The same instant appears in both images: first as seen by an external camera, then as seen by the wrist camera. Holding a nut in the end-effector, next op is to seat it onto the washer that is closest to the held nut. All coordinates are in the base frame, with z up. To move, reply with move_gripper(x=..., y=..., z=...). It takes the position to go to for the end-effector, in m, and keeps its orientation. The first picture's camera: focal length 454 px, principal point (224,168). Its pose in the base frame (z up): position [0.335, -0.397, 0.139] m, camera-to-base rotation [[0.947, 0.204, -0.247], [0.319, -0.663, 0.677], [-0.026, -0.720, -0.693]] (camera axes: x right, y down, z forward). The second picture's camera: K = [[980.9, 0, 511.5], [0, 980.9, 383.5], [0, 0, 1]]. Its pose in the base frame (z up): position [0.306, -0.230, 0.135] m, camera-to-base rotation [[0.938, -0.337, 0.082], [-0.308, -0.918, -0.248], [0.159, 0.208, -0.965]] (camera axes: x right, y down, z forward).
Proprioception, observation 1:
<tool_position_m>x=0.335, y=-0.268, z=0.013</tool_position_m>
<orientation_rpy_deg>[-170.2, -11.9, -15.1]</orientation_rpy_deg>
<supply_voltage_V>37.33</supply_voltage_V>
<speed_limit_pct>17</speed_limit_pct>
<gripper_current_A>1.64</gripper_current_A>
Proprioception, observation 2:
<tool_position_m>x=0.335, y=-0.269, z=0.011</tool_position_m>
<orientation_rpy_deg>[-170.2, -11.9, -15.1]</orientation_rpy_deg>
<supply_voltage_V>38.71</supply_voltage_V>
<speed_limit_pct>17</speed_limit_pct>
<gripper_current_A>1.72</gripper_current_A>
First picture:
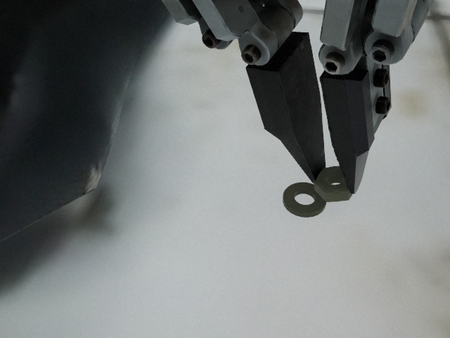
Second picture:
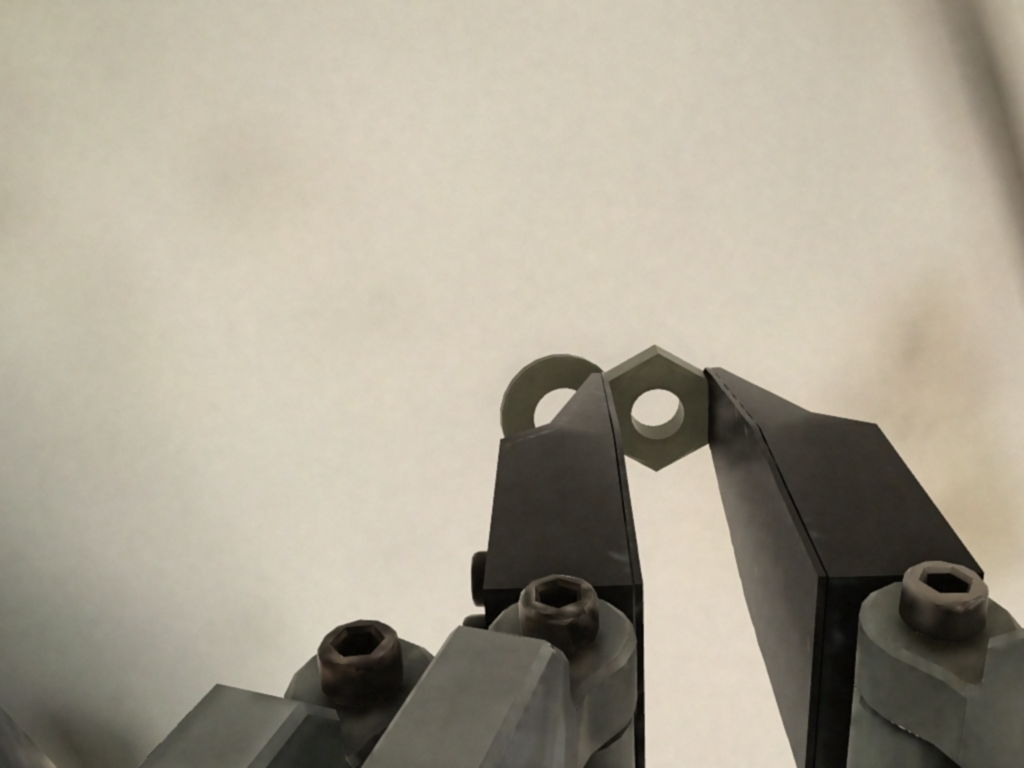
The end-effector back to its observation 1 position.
move_gripper(x=0.335, y=-0.268, z=0.013)

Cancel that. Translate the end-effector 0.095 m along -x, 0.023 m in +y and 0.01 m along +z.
move_gripper(x=0.240, y=-0.246, z=0.021)

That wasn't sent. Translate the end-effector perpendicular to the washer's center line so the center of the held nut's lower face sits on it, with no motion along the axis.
move_gripper(x=0.324, y=-0.269, z=0.011)
